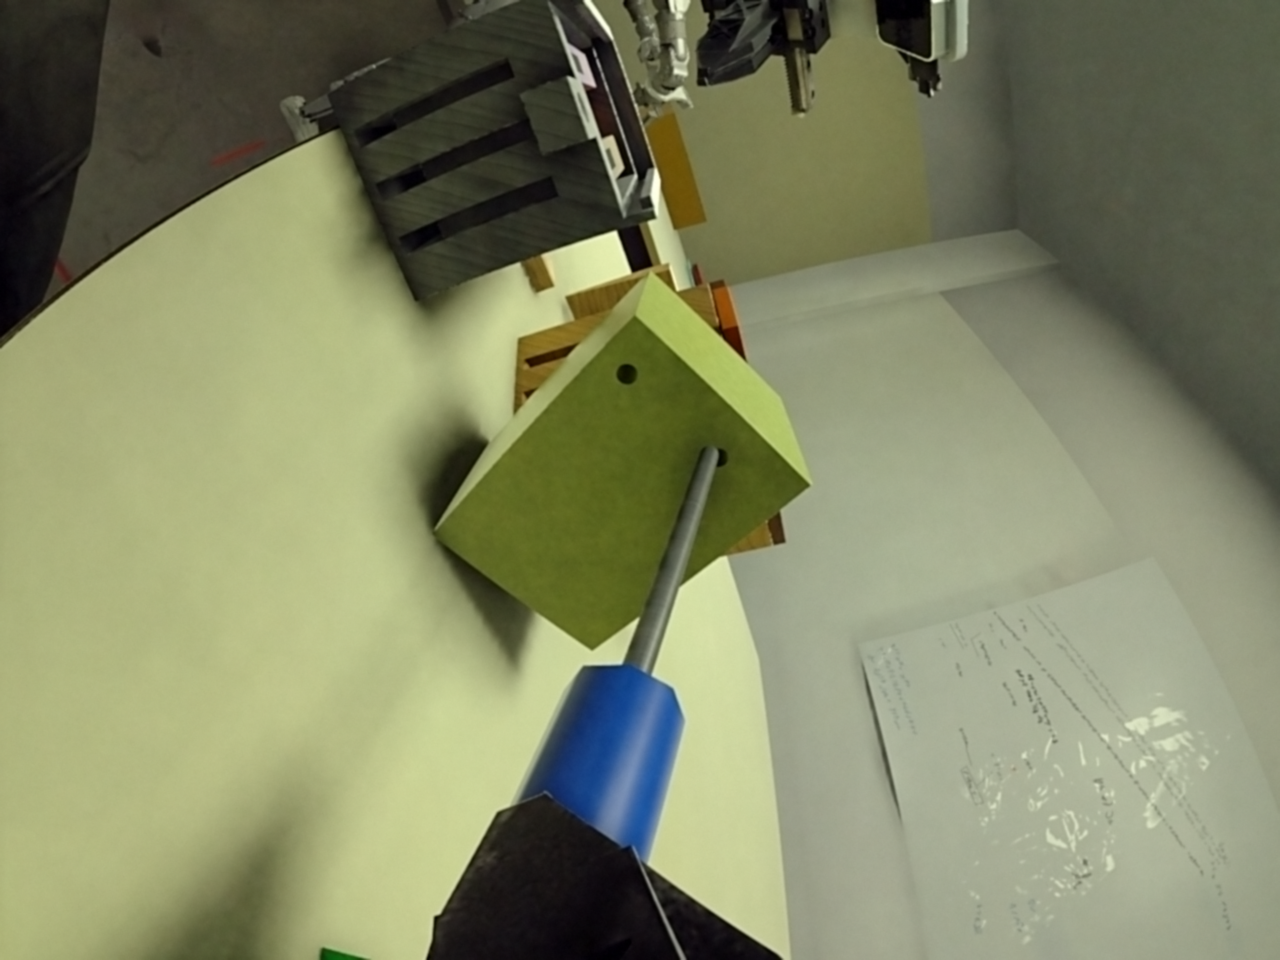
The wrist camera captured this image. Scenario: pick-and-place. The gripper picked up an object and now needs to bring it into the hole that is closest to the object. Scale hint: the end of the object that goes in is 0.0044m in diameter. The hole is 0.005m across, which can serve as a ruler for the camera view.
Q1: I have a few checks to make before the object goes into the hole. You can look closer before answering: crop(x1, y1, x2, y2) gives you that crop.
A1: crop(660, 400, 780, 520)
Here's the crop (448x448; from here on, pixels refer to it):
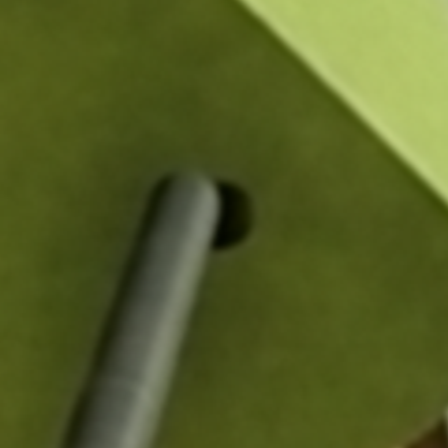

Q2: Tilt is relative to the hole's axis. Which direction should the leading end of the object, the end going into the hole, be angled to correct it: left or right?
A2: left

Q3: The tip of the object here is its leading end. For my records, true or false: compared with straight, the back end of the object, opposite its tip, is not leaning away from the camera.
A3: True

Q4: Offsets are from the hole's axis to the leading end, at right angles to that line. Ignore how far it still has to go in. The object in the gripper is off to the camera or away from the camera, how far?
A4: To the camera, 3.3 mm.

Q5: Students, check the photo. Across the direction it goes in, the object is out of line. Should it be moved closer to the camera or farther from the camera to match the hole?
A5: Farther

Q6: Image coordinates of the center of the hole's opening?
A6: (218, 215)

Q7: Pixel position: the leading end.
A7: (187, 191)

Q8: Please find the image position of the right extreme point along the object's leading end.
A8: (220, 191)

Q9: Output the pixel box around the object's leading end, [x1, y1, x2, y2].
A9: [155, 161, 220, 221]

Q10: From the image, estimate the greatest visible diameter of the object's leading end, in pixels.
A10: 66

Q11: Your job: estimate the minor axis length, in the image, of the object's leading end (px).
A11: 59

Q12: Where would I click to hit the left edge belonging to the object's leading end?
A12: (155, 192)

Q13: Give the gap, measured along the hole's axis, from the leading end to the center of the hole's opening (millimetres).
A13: 2.7

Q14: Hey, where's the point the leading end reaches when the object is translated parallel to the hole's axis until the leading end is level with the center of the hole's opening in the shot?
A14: (186, 172)

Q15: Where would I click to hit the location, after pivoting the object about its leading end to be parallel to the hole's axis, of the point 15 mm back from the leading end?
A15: (196, 309)
